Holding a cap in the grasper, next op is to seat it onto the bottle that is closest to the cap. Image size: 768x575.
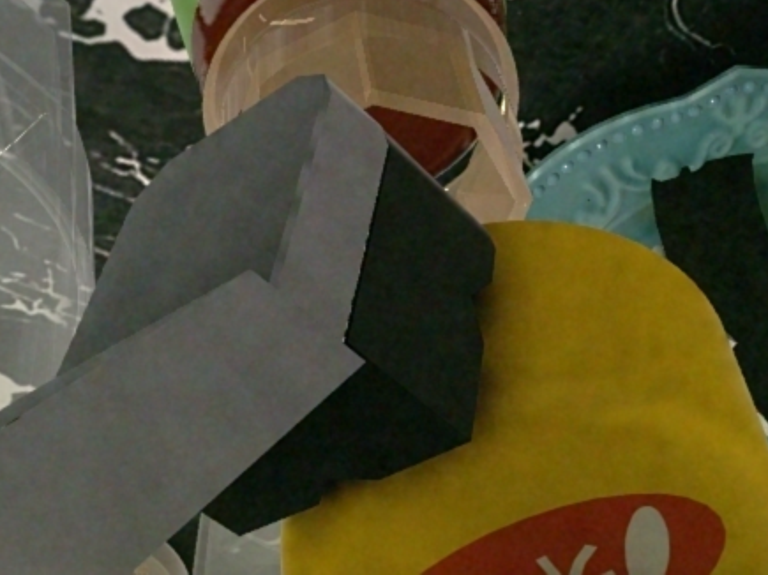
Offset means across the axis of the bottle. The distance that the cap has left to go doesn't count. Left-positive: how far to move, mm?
6 mm
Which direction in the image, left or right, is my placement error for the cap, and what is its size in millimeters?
Right, 6 mm
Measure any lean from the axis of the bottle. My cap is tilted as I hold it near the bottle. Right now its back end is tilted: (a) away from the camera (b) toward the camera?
b
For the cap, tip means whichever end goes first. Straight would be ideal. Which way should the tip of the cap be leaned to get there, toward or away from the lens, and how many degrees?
Toward the lens, 2°
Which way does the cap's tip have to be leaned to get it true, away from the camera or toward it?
Toward
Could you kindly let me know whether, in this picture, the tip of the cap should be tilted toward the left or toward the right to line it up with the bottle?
The tip should be tilted toward the left.
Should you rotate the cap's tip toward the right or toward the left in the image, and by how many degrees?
Toward the left, 4°
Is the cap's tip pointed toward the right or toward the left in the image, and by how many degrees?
Toward the right, 4°
